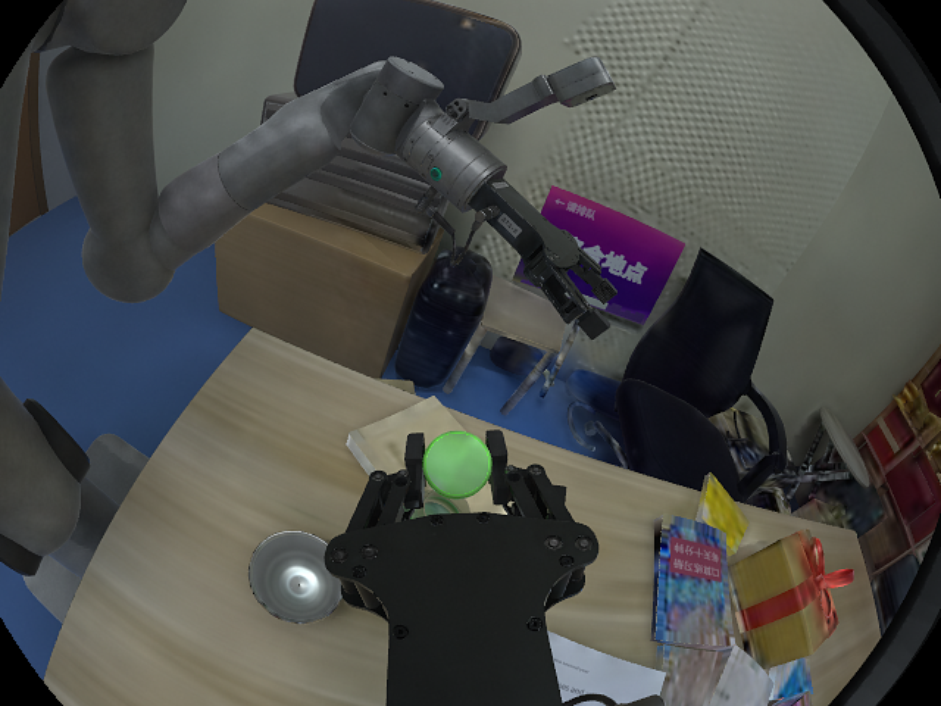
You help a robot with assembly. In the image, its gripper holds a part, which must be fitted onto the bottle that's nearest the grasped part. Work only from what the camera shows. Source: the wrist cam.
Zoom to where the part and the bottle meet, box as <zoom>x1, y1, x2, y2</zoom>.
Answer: <zoom>380, 380, 550, 550</zoom>
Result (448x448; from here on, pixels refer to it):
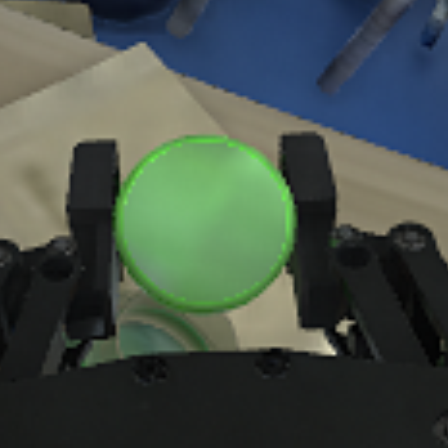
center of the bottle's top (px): [175, 342]
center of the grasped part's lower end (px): [202, 231]
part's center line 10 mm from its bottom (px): [202, 225]
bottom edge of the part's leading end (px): [200, 315]
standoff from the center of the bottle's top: 17 mm
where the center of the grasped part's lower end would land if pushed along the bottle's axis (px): [172, 272]
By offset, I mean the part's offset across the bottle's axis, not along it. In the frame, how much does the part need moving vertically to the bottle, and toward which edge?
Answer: 15 mm, toward the bottom edge
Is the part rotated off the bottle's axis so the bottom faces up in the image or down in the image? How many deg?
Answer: 23° up
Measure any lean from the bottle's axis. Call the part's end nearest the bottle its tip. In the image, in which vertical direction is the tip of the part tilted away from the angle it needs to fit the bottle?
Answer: Up
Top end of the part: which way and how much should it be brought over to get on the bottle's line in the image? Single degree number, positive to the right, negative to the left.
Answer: 17°
